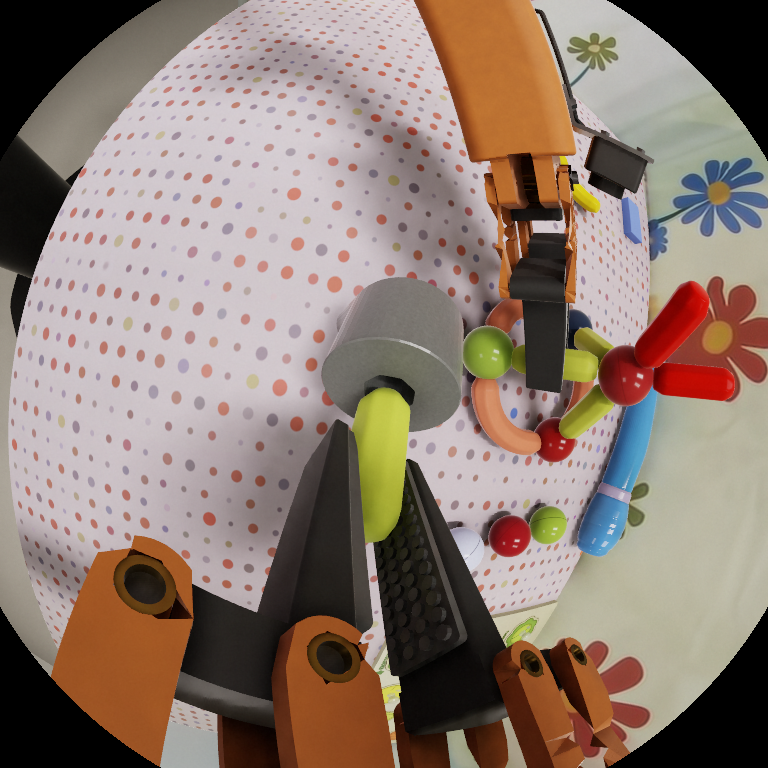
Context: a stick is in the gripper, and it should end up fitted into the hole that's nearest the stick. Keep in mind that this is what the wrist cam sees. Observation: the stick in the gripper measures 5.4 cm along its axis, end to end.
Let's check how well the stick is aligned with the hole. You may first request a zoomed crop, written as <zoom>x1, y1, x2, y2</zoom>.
<zoom>250, 330, 500, 580</zoom>
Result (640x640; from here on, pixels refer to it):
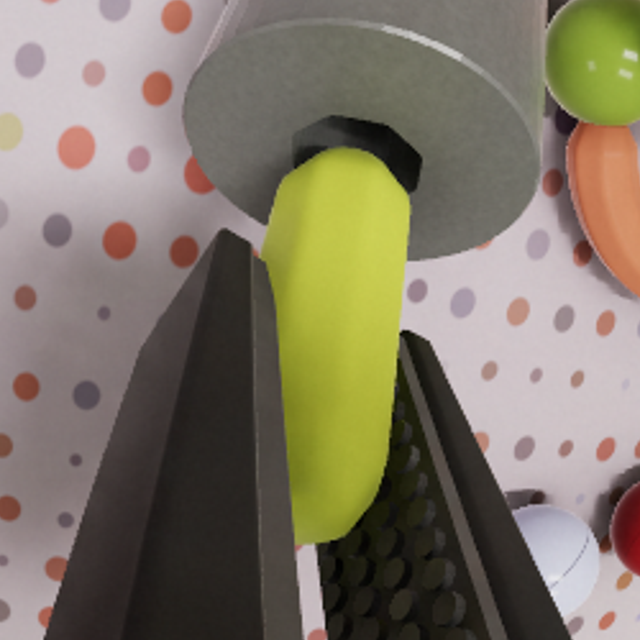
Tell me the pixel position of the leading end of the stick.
(348, 179)
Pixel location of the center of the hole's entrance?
(356, 162)
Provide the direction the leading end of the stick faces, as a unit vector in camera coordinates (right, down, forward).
[0.12, -0.59, 0.80]
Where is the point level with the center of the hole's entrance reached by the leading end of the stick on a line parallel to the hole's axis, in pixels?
(351, 168)
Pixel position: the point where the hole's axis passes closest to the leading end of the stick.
(353, 174)
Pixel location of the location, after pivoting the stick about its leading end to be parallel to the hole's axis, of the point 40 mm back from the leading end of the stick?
(281, 442)
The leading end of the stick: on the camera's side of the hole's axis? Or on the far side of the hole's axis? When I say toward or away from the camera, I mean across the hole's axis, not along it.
Far side
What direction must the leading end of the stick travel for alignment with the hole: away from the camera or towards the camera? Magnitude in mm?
Towards, 2 mm
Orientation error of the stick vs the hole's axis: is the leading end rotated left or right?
Left
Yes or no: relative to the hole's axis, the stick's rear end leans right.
Yes
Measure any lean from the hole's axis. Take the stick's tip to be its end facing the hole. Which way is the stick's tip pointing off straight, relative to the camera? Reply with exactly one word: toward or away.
away
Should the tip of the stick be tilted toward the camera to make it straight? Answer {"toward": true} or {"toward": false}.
{"toward": true}
